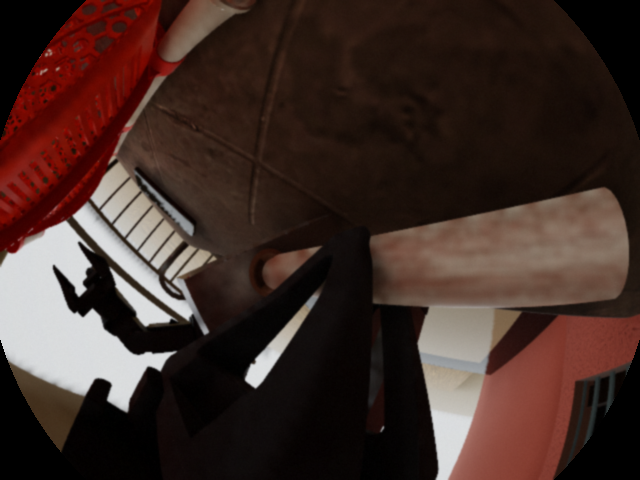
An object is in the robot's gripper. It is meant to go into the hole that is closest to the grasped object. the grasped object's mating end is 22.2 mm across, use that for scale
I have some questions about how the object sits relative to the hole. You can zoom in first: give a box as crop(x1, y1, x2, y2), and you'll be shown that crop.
crop(220, 230, 320, 330)
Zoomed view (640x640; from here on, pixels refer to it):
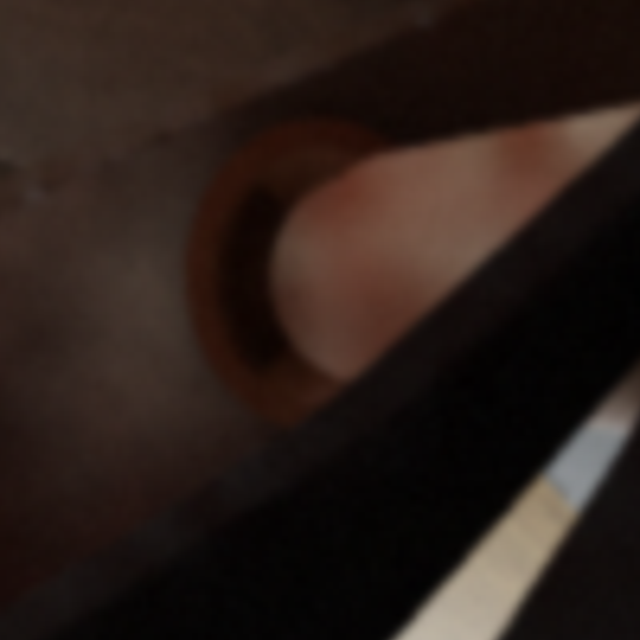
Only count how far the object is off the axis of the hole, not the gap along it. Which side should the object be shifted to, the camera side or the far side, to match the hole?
The camera side, 1.7 mm.
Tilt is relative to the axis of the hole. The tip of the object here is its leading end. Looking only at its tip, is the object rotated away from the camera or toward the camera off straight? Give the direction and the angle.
Away from the camera, 4°
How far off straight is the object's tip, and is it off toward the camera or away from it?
4°, away from the camera
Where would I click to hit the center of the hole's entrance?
[329, 276]
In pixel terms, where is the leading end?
[359, 277]
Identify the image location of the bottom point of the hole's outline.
[332, 403]
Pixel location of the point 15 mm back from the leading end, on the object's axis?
[439, 276]
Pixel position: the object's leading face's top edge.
[357, 175]
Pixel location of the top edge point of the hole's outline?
[327, 149]
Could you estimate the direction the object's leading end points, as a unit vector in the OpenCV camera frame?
[-0.61, 0.13, 0.78]
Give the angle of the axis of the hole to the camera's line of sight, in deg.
30°
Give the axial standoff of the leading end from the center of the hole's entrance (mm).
2.7 mm
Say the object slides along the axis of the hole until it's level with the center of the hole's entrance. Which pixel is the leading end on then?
[345, 277]
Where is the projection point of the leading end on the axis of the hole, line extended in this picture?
[343, 276]
